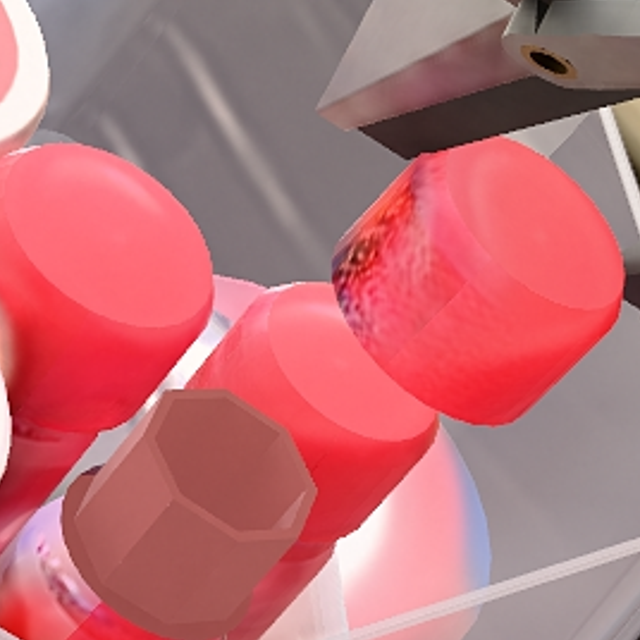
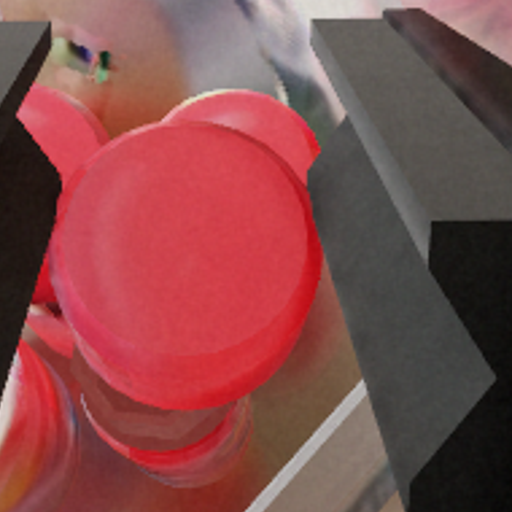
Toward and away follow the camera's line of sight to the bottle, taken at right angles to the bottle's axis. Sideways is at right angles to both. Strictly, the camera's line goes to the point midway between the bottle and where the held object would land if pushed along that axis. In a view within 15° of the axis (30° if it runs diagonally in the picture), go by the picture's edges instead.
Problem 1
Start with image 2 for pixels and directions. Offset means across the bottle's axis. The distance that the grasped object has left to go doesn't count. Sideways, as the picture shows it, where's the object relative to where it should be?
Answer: Too far right
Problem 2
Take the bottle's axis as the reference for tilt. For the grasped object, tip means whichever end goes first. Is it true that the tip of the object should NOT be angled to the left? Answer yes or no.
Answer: yes
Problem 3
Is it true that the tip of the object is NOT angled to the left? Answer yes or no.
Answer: no
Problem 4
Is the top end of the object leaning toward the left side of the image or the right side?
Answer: Right side
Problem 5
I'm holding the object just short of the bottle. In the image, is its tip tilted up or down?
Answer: Down
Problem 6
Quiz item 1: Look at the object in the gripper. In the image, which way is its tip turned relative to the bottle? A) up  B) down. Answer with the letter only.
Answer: B
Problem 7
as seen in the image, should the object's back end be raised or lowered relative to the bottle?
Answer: it should be lowered.
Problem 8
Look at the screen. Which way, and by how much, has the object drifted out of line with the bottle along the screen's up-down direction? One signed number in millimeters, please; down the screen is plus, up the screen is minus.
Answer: -1 mm
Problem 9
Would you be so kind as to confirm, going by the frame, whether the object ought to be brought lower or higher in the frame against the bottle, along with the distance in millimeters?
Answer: Lower, 1 mm
